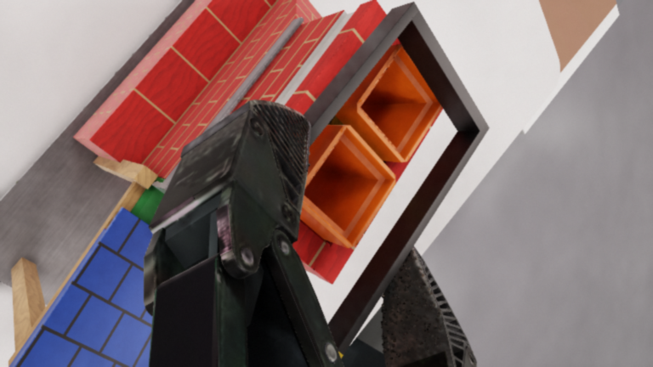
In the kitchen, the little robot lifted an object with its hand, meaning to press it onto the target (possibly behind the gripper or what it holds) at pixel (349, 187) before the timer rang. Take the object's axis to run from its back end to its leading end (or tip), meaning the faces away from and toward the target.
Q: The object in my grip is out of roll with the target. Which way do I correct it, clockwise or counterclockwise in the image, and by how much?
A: Counterclockwise, by 4°.
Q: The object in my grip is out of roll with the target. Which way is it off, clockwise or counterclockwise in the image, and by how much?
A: Clockwise, by 4°.
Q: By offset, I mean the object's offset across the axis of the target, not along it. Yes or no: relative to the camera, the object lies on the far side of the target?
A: No
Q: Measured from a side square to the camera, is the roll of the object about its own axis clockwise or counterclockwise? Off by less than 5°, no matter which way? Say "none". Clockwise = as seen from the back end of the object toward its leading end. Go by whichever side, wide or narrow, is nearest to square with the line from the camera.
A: Clockwise
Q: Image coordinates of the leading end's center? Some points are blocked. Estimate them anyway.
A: (343,193)
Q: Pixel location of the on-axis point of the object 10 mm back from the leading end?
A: (357,196)
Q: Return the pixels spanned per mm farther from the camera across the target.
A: 1.8
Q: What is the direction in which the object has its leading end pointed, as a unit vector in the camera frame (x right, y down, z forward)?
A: [-0.57, -0.08, 0.82]
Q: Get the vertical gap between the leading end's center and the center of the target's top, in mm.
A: 2
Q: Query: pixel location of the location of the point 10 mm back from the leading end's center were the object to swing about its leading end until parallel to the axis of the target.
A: (357,196)
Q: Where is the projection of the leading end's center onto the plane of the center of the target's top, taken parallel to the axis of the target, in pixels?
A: (340,193)
